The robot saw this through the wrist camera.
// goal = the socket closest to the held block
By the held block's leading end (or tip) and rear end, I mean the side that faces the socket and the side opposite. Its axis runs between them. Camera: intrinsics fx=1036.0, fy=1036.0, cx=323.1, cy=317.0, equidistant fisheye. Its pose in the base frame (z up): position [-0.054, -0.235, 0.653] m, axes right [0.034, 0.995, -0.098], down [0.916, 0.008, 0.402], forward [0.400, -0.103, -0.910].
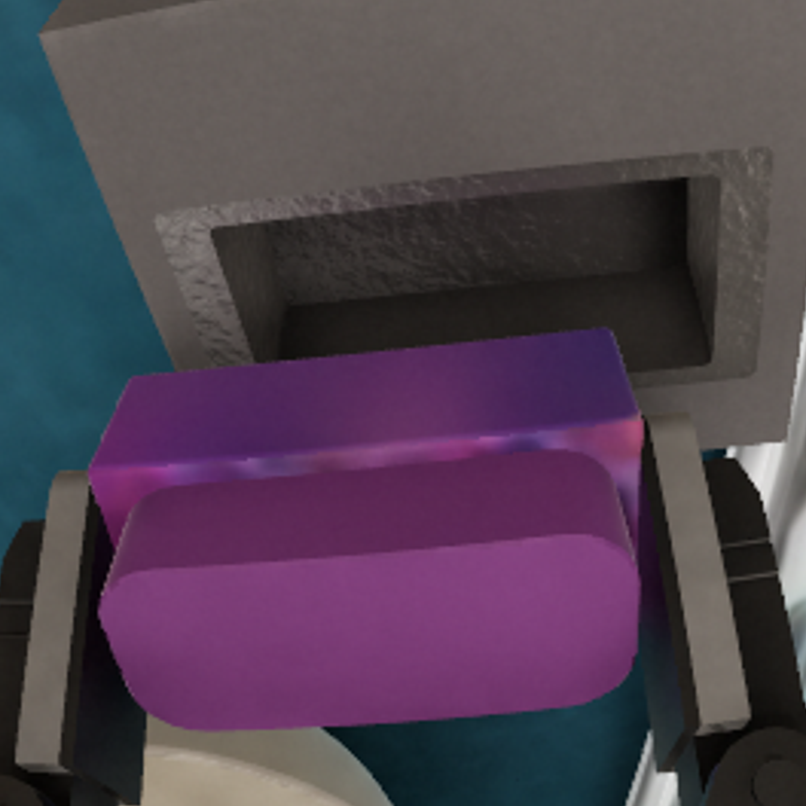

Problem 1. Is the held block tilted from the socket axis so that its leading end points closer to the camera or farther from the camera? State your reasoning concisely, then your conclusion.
Leading end at [379, 450]
30 mm back along its center line: [377, 608]
If it were straight, that would be at [362, 649]
The difference has a component of 33.8 px closer to the camera
At about 4.54 px/mm, that's 33.8 / 4.54 = 7.4 mm
Its rear end leans asin(7.4 / 30) = 14° that way, so its leading end points farther from the camera
Answer: farther

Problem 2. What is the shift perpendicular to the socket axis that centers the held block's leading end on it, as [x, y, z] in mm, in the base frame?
[-13.9, 12.0, 4.8]

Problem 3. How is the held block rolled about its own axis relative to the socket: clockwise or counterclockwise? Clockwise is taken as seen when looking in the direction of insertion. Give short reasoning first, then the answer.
Across its leading end, its midline runs from [154, 469] to [612, 425]
Matched to the socket, that would run from [157, 477] to [611, 416]
So it's rolled about 3° clockwise
Answer: clockwise

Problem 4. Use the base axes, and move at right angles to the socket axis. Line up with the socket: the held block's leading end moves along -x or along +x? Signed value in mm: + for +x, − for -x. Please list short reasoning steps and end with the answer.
Move right ≈ 11.8 mm, along [0.02, 1.00, 0.01]
Move farther from the camera ≈ -14.9 mm, along [0.95, -0.02, -0.32]
x: 11.8 × 0.02 + -14.9 × 0.95 = -13.9 mm
Answer: -13.9

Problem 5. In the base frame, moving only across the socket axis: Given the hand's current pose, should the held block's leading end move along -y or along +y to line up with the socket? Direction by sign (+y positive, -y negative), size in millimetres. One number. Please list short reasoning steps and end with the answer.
Move right ≈ 11.8 mm, along [0.02, 1.00, 0.01]
Move farther from the camera ≈ -14.9 mm, along [0.95, -0.02, -0.32]
y: 11.8 × 1.0 + -14.9 × -0.02 = 12.1 mm
Answer: 12.1

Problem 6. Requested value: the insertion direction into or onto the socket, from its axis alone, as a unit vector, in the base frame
[-0.32, 0.02, -0.95]

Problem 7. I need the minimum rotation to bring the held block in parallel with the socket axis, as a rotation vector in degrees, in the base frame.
[3, 14, -1]

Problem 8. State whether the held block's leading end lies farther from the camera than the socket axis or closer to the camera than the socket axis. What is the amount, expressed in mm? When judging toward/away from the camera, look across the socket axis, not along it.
14.9 mm farther

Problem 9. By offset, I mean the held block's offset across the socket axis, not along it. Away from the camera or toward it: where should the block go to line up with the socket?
Toward it

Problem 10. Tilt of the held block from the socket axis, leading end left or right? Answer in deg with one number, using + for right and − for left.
-3

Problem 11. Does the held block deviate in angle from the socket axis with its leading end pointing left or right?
left

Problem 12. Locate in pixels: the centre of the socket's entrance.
[475, 300]

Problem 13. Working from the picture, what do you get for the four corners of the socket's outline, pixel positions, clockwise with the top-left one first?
[207, 228], [720, 173], [712, 366], [270, 404]

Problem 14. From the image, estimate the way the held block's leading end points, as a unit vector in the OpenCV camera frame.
[0.05, -0.47, 0.88]

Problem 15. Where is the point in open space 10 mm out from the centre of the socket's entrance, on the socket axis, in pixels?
[476, 354]

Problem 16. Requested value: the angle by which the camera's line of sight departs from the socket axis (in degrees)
41

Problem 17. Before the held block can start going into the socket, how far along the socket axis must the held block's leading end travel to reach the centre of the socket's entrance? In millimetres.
13.4 mm

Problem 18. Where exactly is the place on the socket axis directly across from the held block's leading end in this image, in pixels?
[476, 373]

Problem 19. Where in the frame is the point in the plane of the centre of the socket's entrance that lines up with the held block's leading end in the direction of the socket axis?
[385, 377]
